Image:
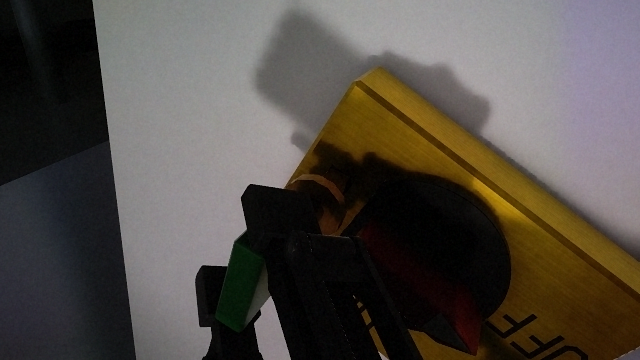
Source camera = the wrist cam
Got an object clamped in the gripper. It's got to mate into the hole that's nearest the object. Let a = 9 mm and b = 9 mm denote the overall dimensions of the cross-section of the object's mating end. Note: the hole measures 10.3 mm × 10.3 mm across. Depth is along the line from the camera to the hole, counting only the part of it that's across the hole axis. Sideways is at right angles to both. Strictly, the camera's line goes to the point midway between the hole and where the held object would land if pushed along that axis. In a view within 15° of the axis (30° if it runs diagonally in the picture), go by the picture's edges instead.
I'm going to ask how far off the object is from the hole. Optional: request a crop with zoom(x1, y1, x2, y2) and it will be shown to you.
zoom(300, 130, 400, 230)
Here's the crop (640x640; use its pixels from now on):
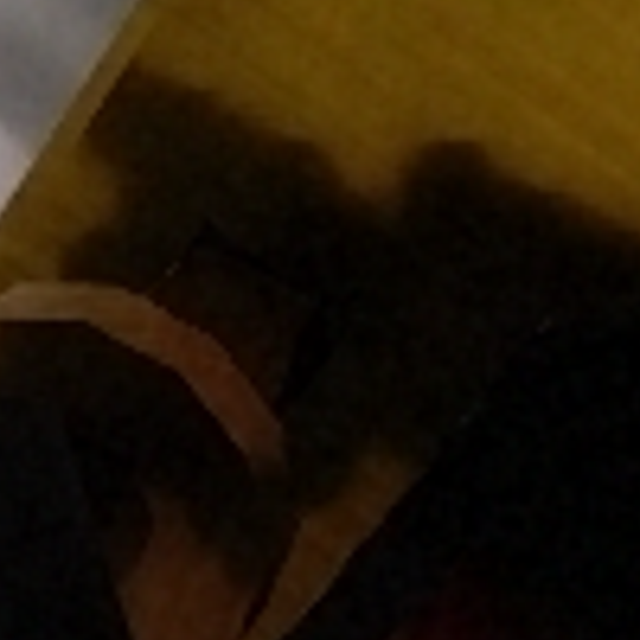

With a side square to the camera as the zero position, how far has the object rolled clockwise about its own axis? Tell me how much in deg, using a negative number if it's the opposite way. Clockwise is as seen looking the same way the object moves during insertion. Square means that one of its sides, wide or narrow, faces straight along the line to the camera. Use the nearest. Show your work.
Across its leading end, its midline runs from [193, 286] to [300, 343]
Square to the camera, that would run from [201, 273] to [292, 355]
So it's rolled about 17° counterclockwise
=> -17

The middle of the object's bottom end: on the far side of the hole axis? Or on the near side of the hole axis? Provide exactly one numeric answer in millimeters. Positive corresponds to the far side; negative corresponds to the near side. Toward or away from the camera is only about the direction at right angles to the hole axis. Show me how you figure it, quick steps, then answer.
Leading end at [246, 314], hole at [233, 335]
Gap along the axis ≈ 1.8 mm
Pushed straight in, it lands at [256, 303]
Its miss has a component of 39.7 px to the near side
Scale that way ≈ 12.53 px/mm
Offset = 39.7 / 12.53 = 3.2 mm
=> -3.2

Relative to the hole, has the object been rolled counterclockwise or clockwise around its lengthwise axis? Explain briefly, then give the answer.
Across its leading end, its midline runs from [193, 286] to [300, 343]
Matched to the hole, that would run from [199, 276] to [294, 352]
So it's rolled about 13° counterclockwise
=> counterclockwise

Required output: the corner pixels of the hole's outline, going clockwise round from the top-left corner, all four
[209, 231], [337, 332], [256, 436], [132, 338]

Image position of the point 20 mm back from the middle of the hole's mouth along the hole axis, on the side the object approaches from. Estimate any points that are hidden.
[108, 473]
